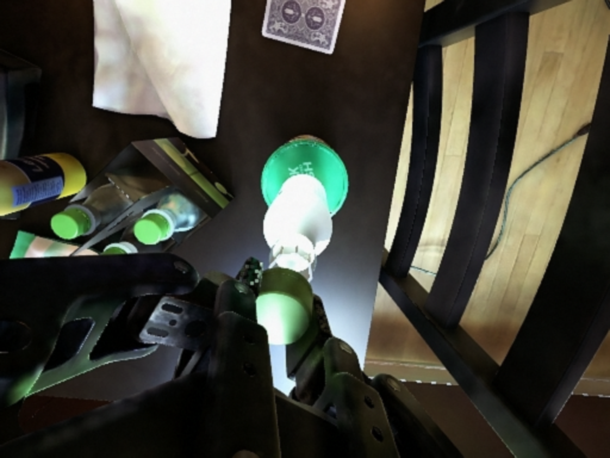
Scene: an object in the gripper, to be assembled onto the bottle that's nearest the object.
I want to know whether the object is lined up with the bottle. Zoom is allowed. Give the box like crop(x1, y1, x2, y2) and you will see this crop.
crop(250, 230, 370, 350)
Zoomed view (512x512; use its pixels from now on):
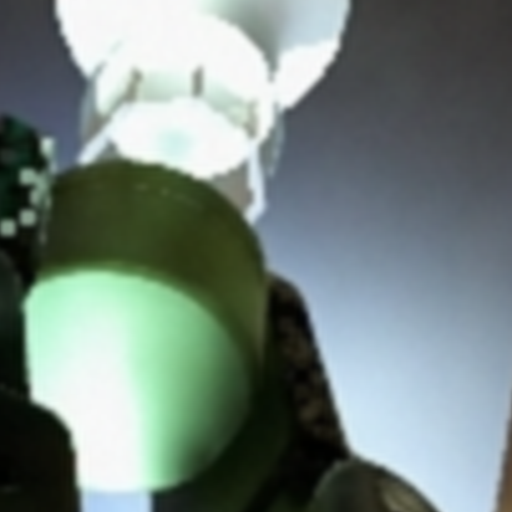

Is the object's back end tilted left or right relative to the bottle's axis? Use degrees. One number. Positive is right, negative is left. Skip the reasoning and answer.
-0.3
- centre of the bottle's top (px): (172,183)
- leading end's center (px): (132,275)
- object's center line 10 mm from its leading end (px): (118,341)
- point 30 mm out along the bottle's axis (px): (147,334)
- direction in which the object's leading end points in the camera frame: [0.05, -0.42, 0.91]
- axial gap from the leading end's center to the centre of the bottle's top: 20.5 mm
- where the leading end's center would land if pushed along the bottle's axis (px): (150,180)
